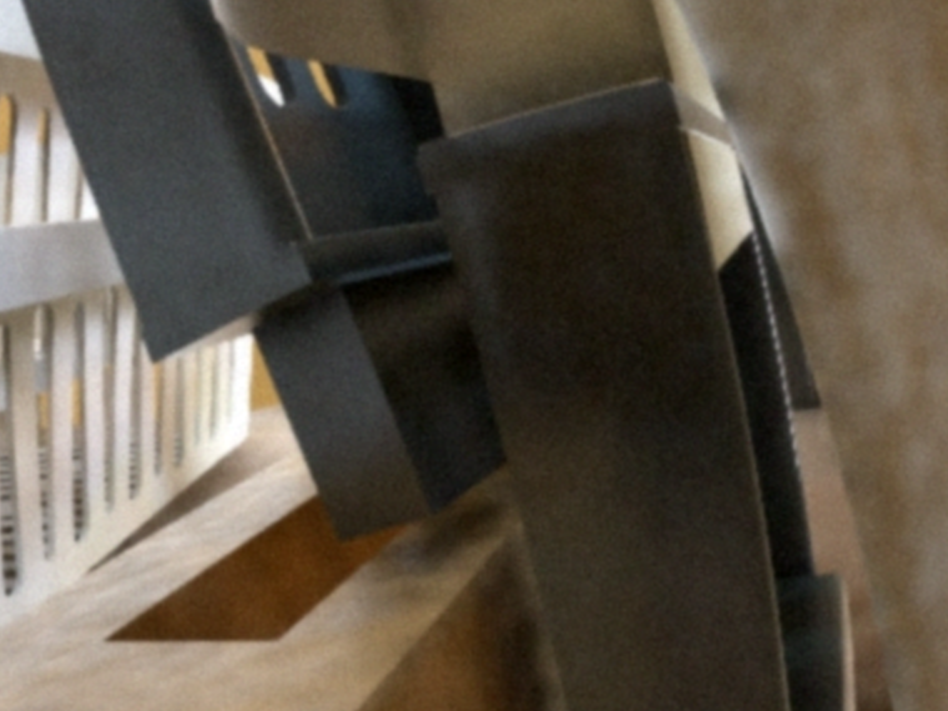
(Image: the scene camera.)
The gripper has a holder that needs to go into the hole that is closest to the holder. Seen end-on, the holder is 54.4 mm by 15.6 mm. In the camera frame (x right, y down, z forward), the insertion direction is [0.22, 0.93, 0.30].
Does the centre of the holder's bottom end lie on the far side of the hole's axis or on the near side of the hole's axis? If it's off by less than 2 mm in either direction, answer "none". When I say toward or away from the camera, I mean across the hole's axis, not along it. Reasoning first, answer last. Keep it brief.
Bottom at [486, 458], hole at [354, 510]
Gap along the axis ≈ 2.7 mm
Pushed straight in, it lands at [492, 486]
Its miss has a component of 7.9 px to the near side
Scale that way ≈ 2.75 px/mm
Offset = 7.9 / 2.75 = 2.9 mm
Answer: near side

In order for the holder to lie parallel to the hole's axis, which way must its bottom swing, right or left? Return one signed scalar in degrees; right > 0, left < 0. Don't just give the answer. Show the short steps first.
Bottom at [486, 458]
30 mm back along its center line: [365, 158]
If it were straight, that would be at [414, 137]
The difference has a component of 50.7 px left
At about 11.15 px/mm, that's 50.7 / 11.15 = 4.5 mm
Its rear end leans asin(4.5 / 30) = 9° that way, so its bottom points right
Answer: -9

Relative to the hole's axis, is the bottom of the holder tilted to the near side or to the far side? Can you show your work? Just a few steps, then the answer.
If it were straight, the holder would be seen about 76° from end-on
It's seen about 82° from end-on
Its rear end leans 82 - 76 = 6° to the far side, so its bottom points to the near side
Answer: near side

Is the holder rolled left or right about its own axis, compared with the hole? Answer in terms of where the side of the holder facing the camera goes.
left
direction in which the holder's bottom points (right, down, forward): [0.37, 0.91, 0.18]
